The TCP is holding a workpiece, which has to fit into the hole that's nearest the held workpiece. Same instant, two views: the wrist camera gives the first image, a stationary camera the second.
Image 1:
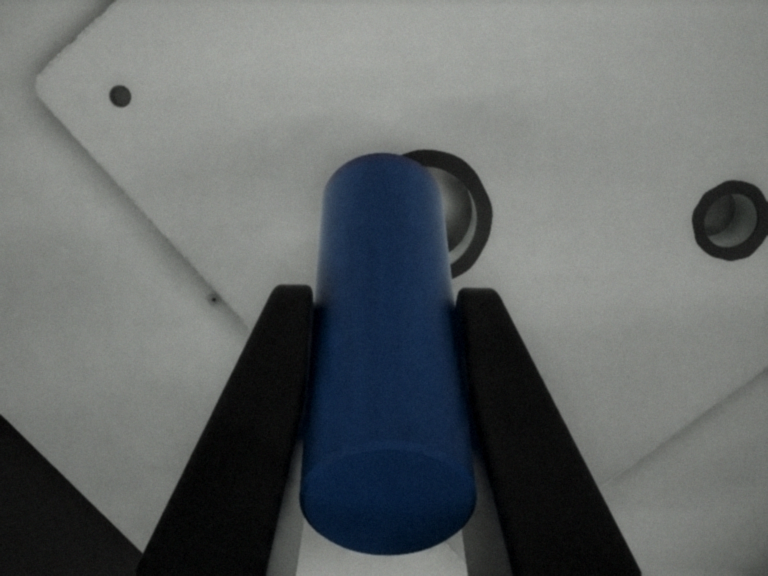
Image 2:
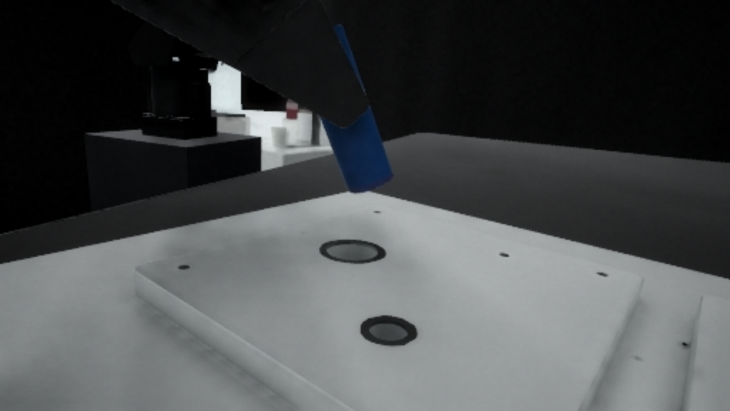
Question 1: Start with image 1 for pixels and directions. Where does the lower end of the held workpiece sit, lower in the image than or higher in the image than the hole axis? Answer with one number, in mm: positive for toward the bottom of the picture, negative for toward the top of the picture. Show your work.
Leading end at (382, 203), hole at (423, 220)
Gap along the axis ≈ 21.3 mm
Pushed straight in, it lands at (381, 181)
Its miss has a component of 38.9 px toward the top of the picture
Scale that way ≈ 6.27 px/mm
Offset = 38.9 / 6.27 = 6.2 mm
=> -6.2
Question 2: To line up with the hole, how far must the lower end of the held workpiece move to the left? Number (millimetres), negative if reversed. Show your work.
Leading end at (382, 203), hole at (423, 220)
Gap along the axis ≈ 21.3 mm
Pushed straight in, it lands at (381, 181)
Its miss has a component of 42.4 px to the left
Scale that way ≈ 6.32 px/mm
Offset = 42.4 / 6.32 = 6.7 mm
=> -6.7
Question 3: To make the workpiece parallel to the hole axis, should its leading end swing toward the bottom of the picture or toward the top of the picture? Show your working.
Leading end at (382, 203)
30 mm back along its center line: (384, 354)
If it were straight, that would be at (384, 251)
The difference has a component of 109.3 px toward the bottom of the picture
At about 9.19 px/mm, that's 109.3 / 9.19 = 11.9 mm
Its back end leans asin(11.9 / 30) = 23° that way, so its leading end points toward the top of the picture
=> down
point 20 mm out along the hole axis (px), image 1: (431, 246)
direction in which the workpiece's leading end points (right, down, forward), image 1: [-0.01, -0.62, 0.79]
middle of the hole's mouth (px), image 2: (352, 250)
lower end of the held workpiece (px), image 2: (370, 183)
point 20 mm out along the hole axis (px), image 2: (356, 191)
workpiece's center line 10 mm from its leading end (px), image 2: (361, 156)
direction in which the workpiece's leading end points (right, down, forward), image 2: [0.32, 0.89, 0.32]
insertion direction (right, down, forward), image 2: [-0.07, 0.96, 0.26]
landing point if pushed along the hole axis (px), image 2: (366, 243)
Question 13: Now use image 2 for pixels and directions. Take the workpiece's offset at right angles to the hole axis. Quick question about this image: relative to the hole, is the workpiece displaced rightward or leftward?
It's displaced rightward.
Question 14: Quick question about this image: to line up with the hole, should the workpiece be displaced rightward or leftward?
It should be displaced leftward.
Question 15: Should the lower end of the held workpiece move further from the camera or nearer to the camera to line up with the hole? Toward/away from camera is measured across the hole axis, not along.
nearer
